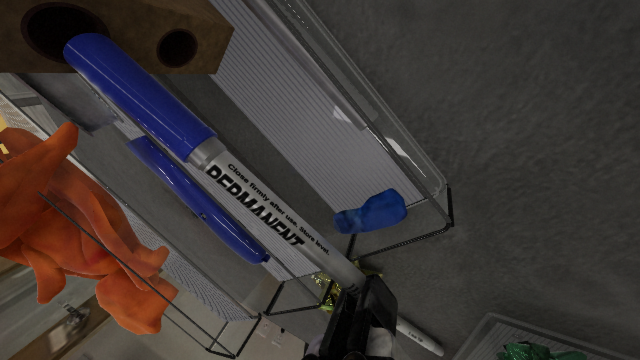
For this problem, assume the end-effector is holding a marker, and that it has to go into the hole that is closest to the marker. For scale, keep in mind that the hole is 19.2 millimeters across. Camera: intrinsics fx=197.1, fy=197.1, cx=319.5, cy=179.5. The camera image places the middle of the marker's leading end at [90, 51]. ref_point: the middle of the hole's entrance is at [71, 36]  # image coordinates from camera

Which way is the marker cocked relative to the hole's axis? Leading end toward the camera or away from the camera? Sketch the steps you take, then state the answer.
If it were straight, the marker would be seen about 45° from end-on
It's seen about 54° from end-on
Its tail end leans 54 - 45 = 9° away from the camera, so its leading end points toward the camera
=> Toward

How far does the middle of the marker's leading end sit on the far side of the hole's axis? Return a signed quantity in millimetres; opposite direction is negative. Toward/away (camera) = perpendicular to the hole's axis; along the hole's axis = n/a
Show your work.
Leading end at [90, 51], hole at [71, 36]
Gap along the axis ≈ 4.7 mm
Pushed straight in, it lands at [79, 40]
Its miss has a component of 7.4 px away from the camera
Scale that way ≈ 3.52 px/mm
Offset = 7.4 / 3.52 = 2.1 mm
=> 2.1
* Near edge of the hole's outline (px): [42, 9]
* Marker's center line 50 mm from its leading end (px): [207, 153]
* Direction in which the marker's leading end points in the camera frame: [-0.68, -0.69, -0.26]
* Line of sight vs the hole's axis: 43°
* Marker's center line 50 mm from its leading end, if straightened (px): [198, 153]
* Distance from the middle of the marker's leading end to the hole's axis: 2.2 mm
